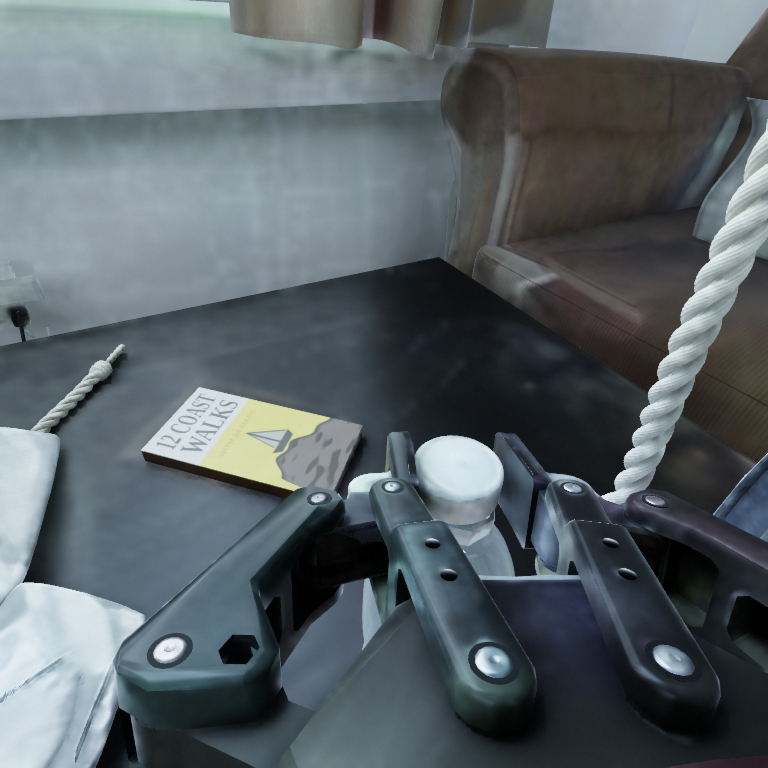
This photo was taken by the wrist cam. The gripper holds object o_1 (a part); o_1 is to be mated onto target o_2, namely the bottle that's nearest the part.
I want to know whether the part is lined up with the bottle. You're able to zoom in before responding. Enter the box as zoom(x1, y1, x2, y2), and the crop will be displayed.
zoom(380, 420, 540, 580)
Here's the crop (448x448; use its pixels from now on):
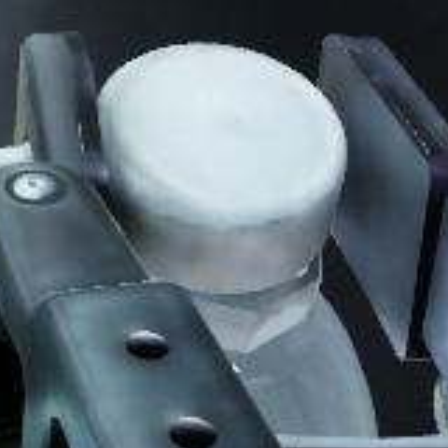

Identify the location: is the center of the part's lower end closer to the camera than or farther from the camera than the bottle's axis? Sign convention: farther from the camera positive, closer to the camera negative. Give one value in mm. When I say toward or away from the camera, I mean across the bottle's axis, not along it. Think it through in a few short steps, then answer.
Leading end at (207, 193), bottle at (226, 225)
Gap along the axis ≈ 4.2 mm
Pushed straight on, it lands at (202, 215)
Its miss has a component of 2.8 px farther from the camera
Scale that way ≈ 6.46 px/mm
Offset = 2.8 / 6.46 = 0.4 mm
So: +0.4

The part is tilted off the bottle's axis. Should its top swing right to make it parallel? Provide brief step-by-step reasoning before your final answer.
Leading end at (207, 193)
10 mm back along its center line: (217, 135)
If it were straight, that would be at (220, 138)
The difference has a component of 3.7 px left
At about 8.81 px/mm, that's 3.7 / 8.81 = 0.4 mm
Its top leans asin(0.4 / 10) = 2° that way, so its leading end points right
So: yes

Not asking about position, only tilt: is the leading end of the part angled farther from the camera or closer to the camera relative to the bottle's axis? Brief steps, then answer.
Leading end at (207, 193)
10 mm back along its center line: (217, 135)
If it were straight, that would be at (220, 138)
The difference has a component of 2.1 px farther from the camera
At about 6.4 px/mm, that's 2.1 / 6.4 = 0.3 mm
Its top leans asin(0.3 / 10) = 2° that way, so its leading end points closer to the camera
So: closer
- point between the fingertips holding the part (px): (197, 105)
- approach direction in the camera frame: [-0.06, 0.78, 0.62]
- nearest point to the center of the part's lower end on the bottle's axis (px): (232, 203)
